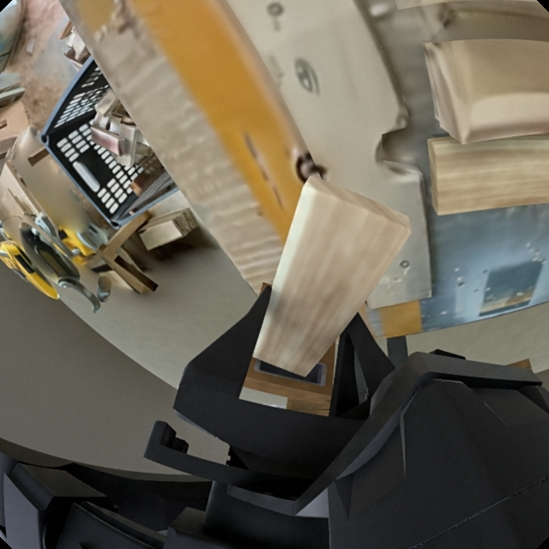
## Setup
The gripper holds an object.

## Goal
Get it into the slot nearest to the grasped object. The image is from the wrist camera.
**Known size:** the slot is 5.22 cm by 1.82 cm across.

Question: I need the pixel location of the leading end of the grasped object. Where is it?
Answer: (280, 360)

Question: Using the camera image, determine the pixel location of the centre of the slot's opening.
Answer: (291, 367)

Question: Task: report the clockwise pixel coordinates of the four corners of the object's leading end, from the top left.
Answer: (256, 342), (309, 363), (305, 377), (249, 356)

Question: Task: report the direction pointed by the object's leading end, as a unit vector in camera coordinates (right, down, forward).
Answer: [-0.21, 0.68, 0.71]

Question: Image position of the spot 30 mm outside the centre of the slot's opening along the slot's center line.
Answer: (302, 352)

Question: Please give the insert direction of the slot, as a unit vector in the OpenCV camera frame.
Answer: [-0.21, 0.65, 0.73]

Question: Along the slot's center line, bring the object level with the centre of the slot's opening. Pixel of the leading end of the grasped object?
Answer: (280, 360)

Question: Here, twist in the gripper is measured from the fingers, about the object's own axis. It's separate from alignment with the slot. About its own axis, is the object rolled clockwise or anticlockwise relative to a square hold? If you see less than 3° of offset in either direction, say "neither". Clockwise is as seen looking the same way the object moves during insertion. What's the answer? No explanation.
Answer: Clockwise

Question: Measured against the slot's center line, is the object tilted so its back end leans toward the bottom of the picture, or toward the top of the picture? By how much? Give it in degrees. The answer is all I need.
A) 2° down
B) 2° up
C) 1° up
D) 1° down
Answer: B

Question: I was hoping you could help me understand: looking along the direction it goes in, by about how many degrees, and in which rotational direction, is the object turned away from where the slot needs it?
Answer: 9° clockwise

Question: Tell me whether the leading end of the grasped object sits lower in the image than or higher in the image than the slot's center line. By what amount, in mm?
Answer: Higher, 5 mm

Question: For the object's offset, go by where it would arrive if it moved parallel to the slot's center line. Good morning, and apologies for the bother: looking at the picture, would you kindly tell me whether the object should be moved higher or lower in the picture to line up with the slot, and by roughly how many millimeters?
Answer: Lower, by 5 mm
